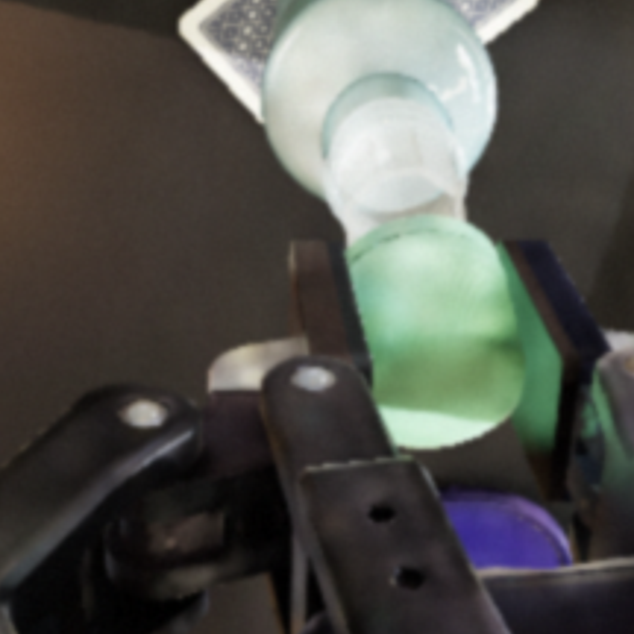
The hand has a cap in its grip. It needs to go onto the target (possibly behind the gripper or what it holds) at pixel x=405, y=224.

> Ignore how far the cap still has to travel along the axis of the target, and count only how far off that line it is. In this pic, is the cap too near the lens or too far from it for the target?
Too far
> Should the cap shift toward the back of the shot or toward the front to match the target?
Toward the front
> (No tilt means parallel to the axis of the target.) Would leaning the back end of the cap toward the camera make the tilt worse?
No
